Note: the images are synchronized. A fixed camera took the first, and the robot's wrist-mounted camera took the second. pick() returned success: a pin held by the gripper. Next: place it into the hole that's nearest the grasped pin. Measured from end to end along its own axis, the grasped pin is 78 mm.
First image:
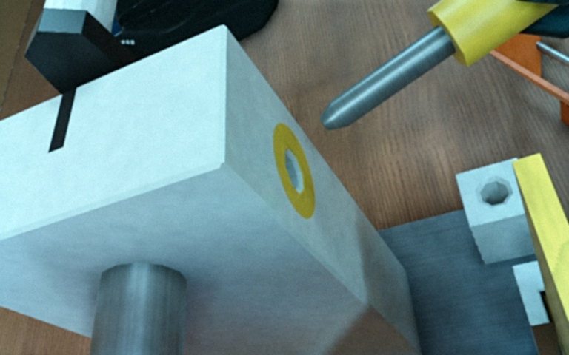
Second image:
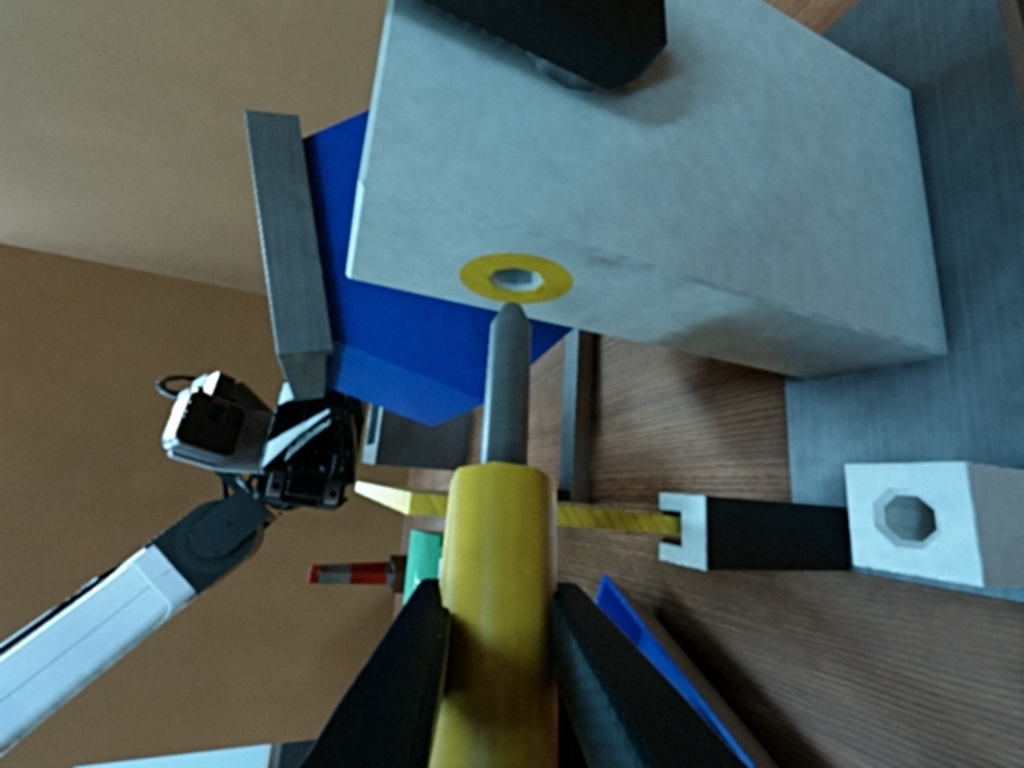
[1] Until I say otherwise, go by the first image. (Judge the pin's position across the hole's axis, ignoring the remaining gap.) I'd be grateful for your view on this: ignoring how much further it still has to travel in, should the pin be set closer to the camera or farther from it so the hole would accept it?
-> closer
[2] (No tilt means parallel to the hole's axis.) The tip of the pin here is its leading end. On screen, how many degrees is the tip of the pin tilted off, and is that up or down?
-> 16°, down
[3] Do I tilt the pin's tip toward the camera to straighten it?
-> No.
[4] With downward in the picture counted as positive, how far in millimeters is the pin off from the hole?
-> -9.0 mm
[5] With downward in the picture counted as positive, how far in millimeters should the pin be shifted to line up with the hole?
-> +9.0 mm
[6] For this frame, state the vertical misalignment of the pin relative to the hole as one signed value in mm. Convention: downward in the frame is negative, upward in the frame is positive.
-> +9.0 mm
